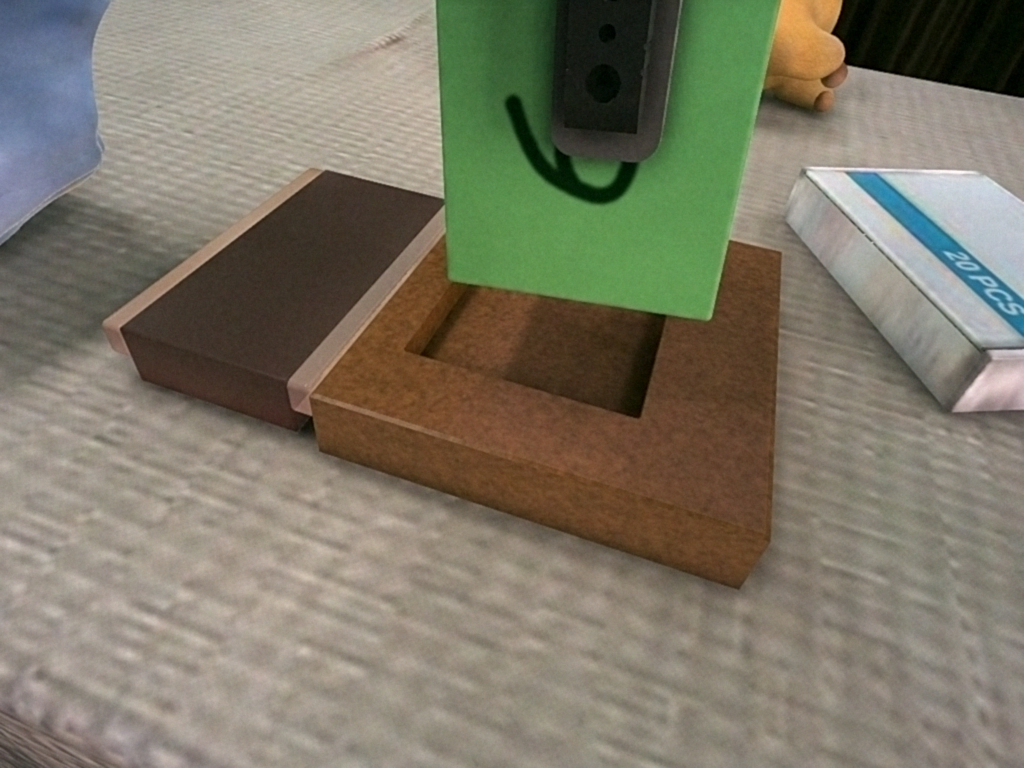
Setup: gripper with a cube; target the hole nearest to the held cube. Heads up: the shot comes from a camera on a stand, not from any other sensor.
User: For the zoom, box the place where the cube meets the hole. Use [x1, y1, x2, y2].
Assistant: [250, 60, 760, 570]
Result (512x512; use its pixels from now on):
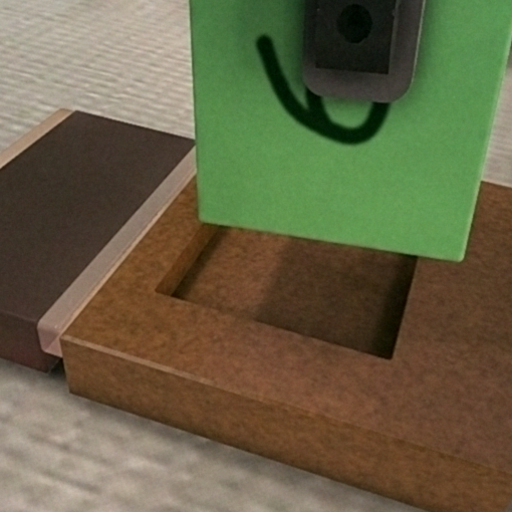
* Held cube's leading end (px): (349, 191)
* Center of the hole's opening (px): (303, 254)
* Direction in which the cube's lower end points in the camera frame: [-0.02, 0.82, 0.57]
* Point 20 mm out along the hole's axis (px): (311, 199)
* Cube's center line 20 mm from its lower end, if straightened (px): (363, 125)
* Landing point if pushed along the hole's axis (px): (335, 264)

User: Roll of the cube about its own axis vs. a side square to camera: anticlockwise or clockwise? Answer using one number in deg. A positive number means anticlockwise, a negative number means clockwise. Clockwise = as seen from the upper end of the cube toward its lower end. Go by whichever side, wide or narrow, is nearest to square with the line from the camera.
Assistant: -9

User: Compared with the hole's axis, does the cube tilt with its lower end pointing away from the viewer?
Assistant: No

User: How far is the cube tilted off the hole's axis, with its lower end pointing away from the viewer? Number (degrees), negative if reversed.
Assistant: -8

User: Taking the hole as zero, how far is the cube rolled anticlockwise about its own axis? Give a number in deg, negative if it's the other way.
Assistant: 0

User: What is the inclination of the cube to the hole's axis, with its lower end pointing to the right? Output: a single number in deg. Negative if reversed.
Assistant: 5

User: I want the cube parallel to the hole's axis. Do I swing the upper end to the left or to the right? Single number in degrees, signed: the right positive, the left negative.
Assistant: 5

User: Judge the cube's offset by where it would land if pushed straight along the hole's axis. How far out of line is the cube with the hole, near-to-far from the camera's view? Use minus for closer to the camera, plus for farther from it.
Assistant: -2.1 mm

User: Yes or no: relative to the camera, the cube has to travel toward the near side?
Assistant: No
